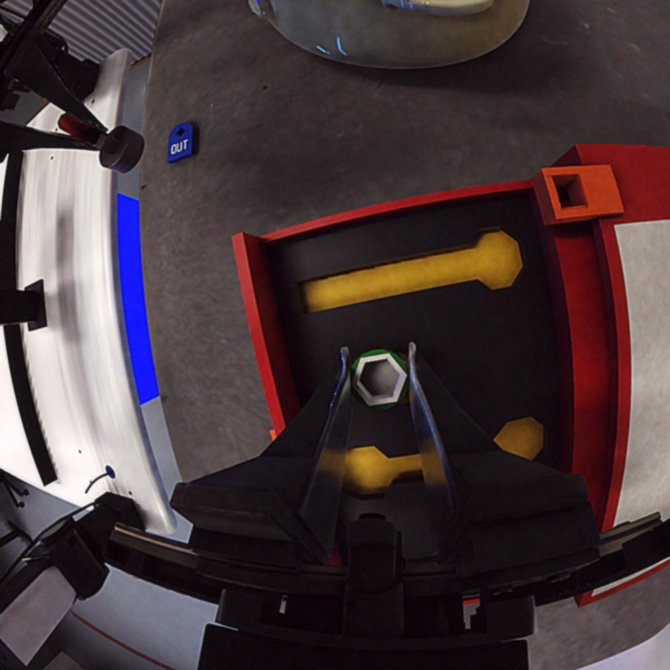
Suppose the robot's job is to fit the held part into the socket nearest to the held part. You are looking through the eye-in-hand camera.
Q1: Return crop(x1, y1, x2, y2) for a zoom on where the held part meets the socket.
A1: crop(310, 280, 470, 440)
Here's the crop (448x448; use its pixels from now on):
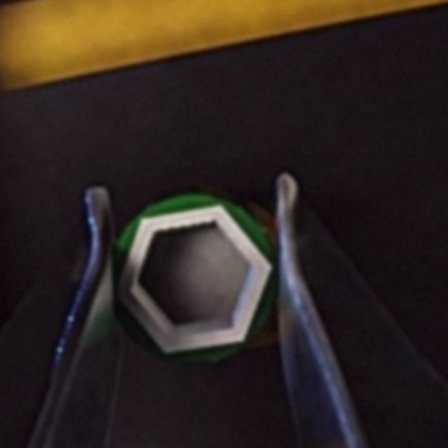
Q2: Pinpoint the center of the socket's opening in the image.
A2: x=236, y=279
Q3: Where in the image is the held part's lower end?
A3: x=197, y=258
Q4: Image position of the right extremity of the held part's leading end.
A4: x=270, y=260
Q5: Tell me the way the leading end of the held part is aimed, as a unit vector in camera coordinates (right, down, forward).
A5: [0.16, -0.01, 0.99]
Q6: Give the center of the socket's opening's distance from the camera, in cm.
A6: 15.4 cm
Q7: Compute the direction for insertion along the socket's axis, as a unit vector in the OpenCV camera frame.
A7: [0.19, -0.12, 0.97]
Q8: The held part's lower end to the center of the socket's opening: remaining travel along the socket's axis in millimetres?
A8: Hard to tell from nearly end-on: about 0 to 14 mm. A look from the side would settle it.
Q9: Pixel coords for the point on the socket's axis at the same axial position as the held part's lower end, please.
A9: x=234, y=297
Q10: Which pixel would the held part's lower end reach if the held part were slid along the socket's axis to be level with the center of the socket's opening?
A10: x=201, y=242
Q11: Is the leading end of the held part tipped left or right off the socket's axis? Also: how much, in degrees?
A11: left, 1°
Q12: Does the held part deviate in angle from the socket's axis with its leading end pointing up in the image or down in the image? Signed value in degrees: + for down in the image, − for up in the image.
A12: 6
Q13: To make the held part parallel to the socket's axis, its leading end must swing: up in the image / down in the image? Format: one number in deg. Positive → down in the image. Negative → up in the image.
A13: -6
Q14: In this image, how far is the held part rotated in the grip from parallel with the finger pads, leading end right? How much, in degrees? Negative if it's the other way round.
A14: 0
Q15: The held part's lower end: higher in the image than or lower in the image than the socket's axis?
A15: higher
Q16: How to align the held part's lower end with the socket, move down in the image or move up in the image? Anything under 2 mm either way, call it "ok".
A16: down
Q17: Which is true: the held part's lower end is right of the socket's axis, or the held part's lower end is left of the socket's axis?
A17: left
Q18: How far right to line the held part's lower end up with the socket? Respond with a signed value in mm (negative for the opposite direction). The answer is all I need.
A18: 5.9
